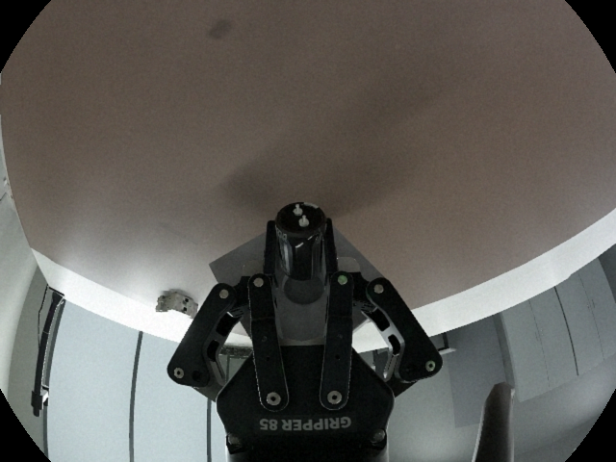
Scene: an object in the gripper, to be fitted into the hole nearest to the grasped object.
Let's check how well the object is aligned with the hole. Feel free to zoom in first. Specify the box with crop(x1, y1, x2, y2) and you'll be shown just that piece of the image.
crop(220, 160, 390, 330)
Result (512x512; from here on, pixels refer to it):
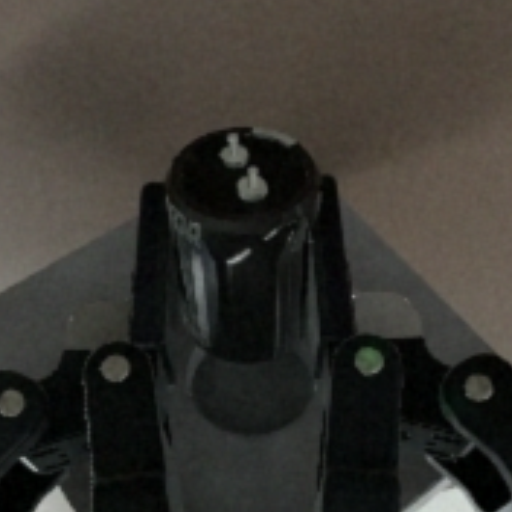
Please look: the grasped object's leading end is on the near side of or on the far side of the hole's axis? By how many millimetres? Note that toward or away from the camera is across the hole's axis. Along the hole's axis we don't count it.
11.0 mm to the far side
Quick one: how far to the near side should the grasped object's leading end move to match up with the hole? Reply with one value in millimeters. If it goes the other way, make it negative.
11.0
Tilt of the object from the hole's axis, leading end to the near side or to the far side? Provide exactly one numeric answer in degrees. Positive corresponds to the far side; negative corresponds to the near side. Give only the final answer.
-9
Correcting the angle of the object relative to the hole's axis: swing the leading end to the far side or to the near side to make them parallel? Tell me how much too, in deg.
9° to the far side
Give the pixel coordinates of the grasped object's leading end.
[247, 313]
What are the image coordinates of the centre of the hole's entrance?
[251, 375]
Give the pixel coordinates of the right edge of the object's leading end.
[311, 310]
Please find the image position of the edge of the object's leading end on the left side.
[183, 315]
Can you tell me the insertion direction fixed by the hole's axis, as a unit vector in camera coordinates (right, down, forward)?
[0.00, 0.60, 0.80]
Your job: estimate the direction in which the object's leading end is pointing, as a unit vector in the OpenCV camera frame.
[0.00, 0.72, 0.70]
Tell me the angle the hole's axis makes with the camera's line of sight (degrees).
24
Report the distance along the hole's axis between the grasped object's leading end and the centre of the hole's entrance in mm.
11.2 mm
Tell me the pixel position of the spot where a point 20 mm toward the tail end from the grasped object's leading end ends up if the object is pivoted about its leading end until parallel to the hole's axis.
[245, 267]
